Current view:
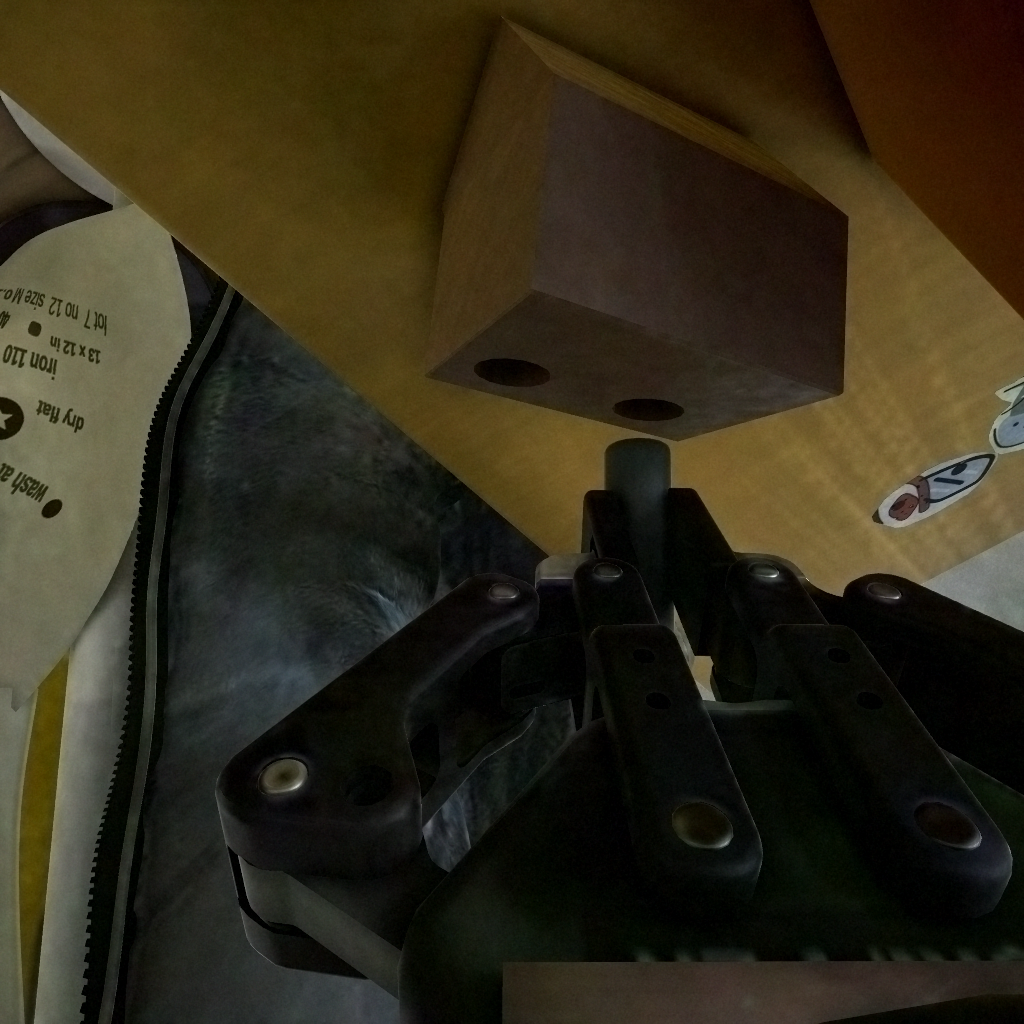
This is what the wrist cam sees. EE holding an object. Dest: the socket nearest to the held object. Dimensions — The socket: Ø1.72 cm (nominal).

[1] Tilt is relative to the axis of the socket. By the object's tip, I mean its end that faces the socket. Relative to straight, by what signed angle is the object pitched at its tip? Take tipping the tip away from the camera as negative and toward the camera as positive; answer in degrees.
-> -3°
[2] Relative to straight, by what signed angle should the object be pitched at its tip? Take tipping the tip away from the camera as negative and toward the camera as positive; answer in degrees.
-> +3°
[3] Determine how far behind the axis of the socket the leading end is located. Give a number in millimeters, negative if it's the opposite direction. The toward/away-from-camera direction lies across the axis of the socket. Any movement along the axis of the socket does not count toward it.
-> -0.3
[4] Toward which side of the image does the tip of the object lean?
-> Left
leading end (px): (637, 446)
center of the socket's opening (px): (647, 410)
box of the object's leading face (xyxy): [604, 435, 670, 455]
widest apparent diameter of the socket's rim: 73 px
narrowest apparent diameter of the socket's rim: 22 px
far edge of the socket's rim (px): (646, 420)
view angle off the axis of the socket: 72 degrees
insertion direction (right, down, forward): [0.10, -0.98, 0.16]
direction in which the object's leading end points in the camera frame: [0.03, -0.98, 0.22]
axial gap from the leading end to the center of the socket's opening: 9.2 mm
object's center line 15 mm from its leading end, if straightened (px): (632, 506)
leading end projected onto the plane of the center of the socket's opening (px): (640, 409)
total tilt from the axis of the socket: 6 degrees
